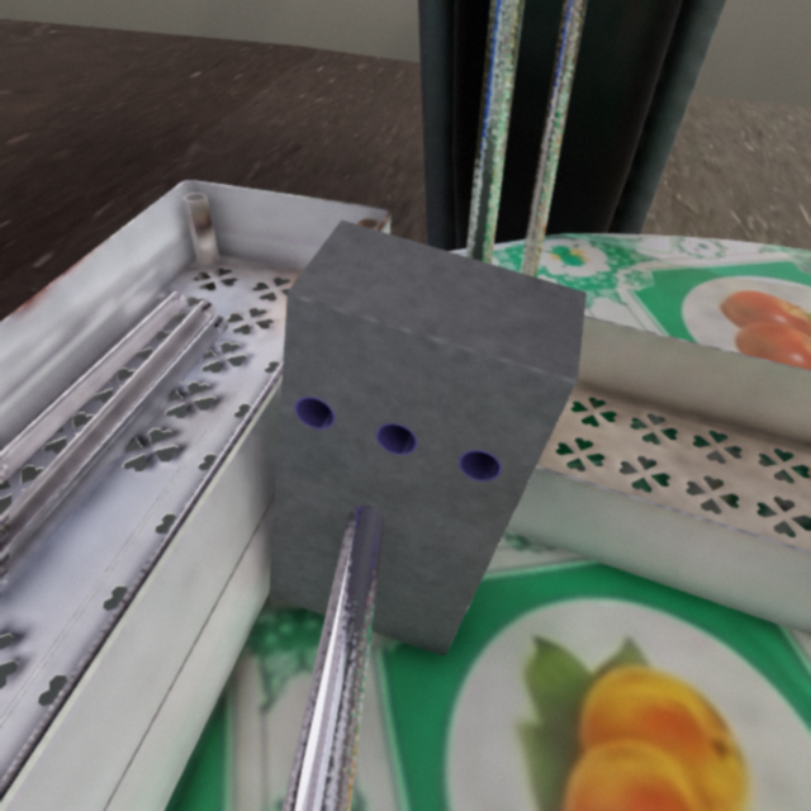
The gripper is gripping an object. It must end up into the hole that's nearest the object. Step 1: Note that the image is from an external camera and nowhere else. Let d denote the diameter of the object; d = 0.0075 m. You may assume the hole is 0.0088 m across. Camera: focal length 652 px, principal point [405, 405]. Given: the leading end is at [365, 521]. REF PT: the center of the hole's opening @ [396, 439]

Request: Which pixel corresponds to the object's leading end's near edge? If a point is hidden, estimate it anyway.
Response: [371, 505]

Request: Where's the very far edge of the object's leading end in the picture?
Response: [360, 536]

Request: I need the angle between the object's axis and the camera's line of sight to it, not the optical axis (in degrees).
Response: 30.5°

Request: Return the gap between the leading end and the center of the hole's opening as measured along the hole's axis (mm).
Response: 24.6 mm

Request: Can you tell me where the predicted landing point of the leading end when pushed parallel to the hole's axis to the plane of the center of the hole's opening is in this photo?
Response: [397, 439]

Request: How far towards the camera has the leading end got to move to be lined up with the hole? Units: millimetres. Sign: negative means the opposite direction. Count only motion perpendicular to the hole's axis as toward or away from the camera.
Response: -0.1

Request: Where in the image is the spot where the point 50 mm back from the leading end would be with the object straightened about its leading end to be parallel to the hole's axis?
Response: [264, 782]

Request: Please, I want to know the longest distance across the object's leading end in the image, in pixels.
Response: 37 px

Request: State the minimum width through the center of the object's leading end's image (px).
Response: 32 px

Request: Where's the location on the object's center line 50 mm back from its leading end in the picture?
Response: [332, 716]

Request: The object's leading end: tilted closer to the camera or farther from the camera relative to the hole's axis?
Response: farther

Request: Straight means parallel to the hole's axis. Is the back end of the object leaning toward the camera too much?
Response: Yes
